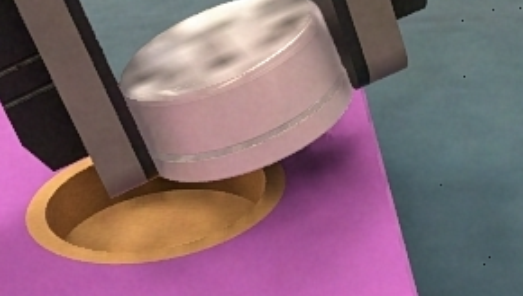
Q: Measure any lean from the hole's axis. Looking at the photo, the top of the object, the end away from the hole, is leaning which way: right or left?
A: left
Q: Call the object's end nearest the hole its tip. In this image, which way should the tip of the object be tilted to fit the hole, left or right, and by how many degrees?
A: Left, 12 degrees
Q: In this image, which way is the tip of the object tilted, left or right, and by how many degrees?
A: Right, 12 degrees
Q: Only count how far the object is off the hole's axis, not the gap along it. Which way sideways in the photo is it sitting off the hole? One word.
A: right
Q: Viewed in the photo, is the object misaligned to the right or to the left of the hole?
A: Right
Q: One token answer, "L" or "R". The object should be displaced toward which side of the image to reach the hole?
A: L
